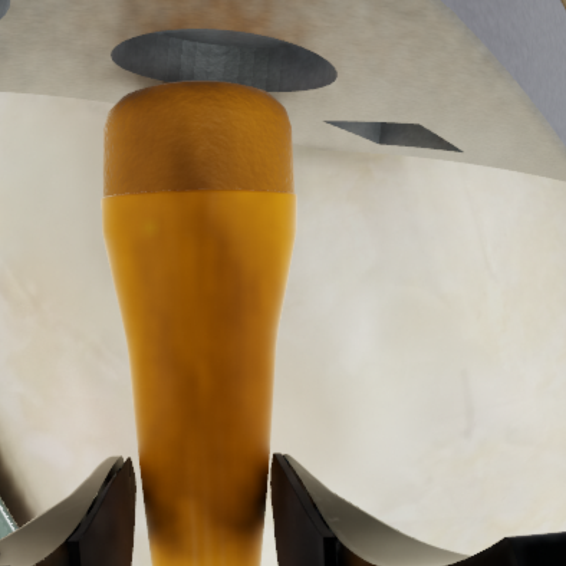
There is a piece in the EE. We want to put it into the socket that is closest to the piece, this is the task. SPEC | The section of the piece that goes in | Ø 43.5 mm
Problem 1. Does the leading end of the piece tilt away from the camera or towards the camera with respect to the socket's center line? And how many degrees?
0 degrees
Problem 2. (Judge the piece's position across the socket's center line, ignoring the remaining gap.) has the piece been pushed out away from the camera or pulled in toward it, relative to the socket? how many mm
pushed out away from the camera, 20 mm
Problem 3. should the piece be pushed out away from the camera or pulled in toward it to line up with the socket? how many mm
pulled in toward the camera, 20 mm
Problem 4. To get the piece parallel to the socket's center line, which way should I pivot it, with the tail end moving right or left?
left
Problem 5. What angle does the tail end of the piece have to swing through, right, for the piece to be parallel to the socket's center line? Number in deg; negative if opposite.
-6
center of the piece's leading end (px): (196, 89)
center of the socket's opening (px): (224, 65)
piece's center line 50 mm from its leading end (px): (200, 290)
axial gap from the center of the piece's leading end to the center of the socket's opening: 1 mm
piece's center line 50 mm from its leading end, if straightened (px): (178, 290)
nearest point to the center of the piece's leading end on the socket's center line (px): (223, 70)
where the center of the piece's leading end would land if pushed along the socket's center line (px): (196, 84)
